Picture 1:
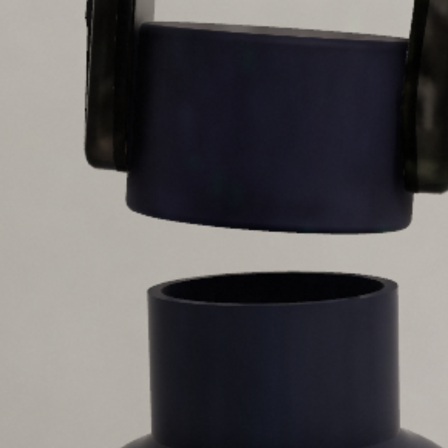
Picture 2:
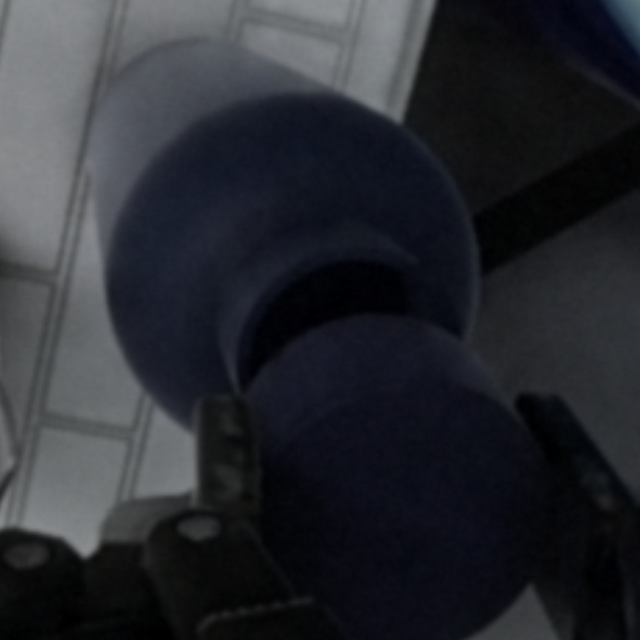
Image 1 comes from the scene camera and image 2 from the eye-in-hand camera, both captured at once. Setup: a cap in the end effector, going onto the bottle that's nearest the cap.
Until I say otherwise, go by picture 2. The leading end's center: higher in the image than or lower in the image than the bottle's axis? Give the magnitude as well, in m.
Lower, 0.0102 m
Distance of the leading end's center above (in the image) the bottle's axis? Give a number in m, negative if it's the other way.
-0.0102
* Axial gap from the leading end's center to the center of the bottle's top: 0.0090 m
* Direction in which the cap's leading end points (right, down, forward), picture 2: [0.02, -0.33, 0.94]
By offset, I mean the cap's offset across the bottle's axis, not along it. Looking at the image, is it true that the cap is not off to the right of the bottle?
No
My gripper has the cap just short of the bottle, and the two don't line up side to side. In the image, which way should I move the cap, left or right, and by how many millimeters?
Left, 1.3 mm
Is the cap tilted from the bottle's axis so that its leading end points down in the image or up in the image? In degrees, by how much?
Up, 1°
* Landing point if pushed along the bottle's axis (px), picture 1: [269, 278]
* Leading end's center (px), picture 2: [369, 445]
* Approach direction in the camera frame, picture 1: [0.03, 0.98, 0.19]
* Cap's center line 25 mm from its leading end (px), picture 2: [397, 523]
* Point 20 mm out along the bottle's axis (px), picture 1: [269, 149]
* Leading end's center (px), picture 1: [267, 218]
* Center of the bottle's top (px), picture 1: [272, 287]
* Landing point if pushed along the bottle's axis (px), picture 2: [356, 423]
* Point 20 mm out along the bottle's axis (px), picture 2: [384, 409]
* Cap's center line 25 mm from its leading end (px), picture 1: [279, 47]
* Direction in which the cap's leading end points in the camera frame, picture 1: [-0.06, 0.98, 0.17]
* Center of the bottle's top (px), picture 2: [351, 361]
